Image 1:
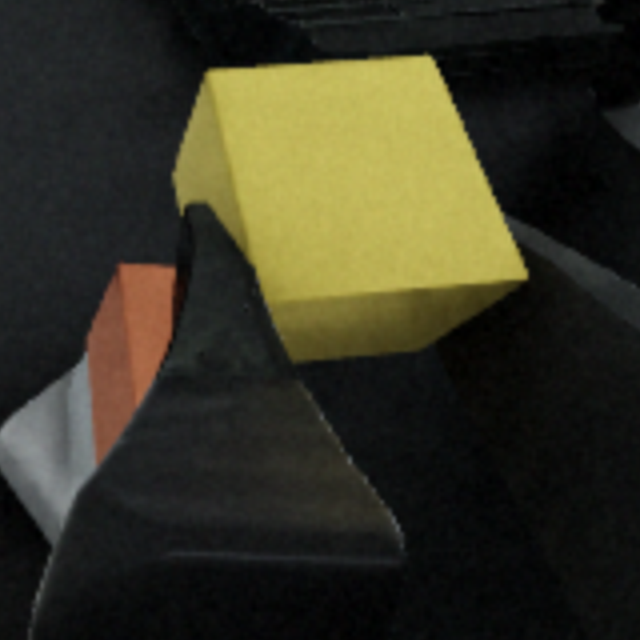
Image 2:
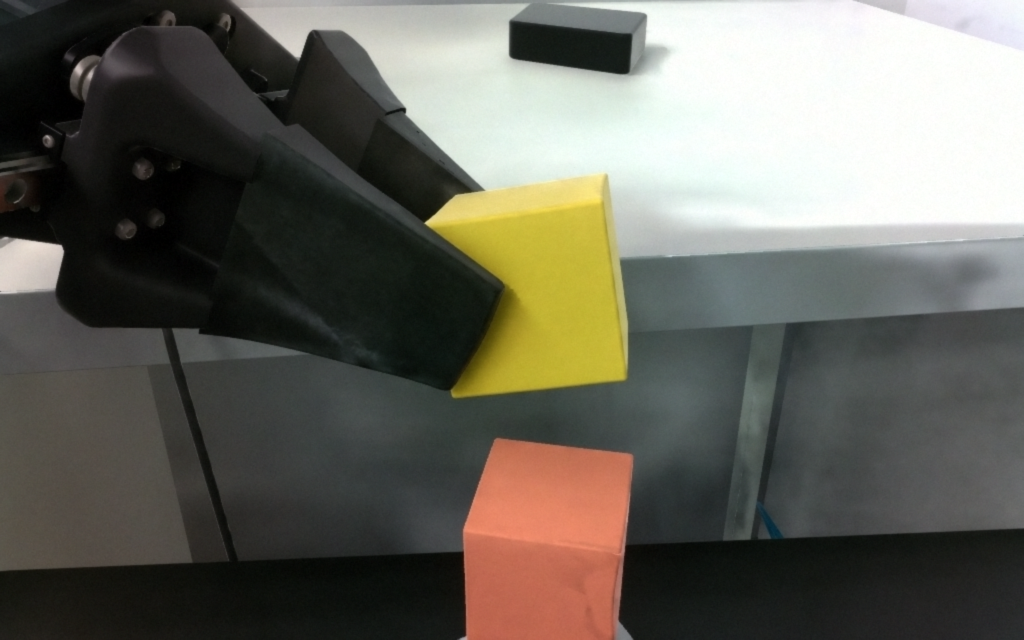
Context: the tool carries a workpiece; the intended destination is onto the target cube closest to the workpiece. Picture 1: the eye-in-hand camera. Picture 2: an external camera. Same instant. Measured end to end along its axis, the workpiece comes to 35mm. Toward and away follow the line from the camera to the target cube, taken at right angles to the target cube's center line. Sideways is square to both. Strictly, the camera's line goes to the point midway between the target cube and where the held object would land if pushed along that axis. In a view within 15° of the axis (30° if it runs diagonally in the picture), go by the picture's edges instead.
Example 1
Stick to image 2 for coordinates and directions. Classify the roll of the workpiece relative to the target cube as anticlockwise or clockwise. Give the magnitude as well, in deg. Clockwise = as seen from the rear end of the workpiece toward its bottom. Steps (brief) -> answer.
Across its bottom, its midline runs from (467, 369) to (628, 351)
Matched to the target cube, that would run from (468, 367) to (628, 353)
So it's rolled about 4° anticlockwise
Final answer: Anticlockwise, 4 deg
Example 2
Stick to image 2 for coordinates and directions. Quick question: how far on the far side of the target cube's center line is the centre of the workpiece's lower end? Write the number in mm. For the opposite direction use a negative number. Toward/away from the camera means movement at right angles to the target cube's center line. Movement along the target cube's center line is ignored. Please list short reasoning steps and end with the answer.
Image 2: bottom at (546, 360), target cube at (553, 488)
Image 1: bottom at (288, 257), target cube at (209, 342)
Let g be the gap along the axis, d the offset away from image 2's camera, and s the offset to the right in image 2
s ≈ -2.4 mm
In image 2 it looks 26.3 mm out along the axis: 0.77 g + 0.64 d = 26.3
In image 1 it looks 19.5 mm out along the axis: 0.55 g - 0.61 d + 0.57 s = 19.5
Solving: g = 35.8 mm, d = -2.0 mm
Final answer: -2.0
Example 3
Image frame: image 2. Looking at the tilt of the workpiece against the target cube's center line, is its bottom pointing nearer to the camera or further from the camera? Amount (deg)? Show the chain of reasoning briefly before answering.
If it were straight, the workpiece would be seen about 59° from end-on
It's seen about 71° from end-on
Its rear end leans 71 - 59 = 12° further from the camera, so its bottom points nearer to the camera
Final answer: Nearer, 12 deg
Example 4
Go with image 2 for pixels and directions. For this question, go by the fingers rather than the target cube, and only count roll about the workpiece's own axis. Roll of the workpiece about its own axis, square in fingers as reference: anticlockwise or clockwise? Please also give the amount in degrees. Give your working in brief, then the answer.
Across its bottom, its midline runs from (467, 369) to (628, 351)
Square in the fingers, that would run from (469, 365) to (627, 355)
So it's rolled about 7° anticlockwise
Final answer: Anticlockwise, 7 deg
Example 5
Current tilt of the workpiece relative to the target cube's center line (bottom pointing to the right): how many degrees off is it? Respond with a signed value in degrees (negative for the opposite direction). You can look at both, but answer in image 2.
10
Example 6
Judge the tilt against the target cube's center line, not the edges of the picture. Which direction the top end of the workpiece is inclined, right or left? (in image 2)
It is inclined to the left.
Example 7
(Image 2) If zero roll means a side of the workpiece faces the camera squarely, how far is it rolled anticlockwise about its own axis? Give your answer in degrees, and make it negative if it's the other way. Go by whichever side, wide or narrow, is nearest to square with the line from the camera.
-8
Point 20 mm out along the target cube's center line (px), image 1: (242, 292)
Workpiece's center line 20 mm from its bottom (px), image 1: (321, 209)
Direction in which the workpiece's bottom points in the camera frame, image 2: [0.16, 0.95, 0.28]
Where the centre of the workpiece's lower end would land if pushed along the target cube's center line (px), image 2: (542, 493)
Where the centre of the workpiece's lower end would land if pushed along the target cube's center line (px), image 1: (221, 352)
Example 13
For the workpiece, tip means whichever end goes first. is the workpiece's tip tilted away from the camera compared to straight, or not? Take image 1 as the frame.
yes
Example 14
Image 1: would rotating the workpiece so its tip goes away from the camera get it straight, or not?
no
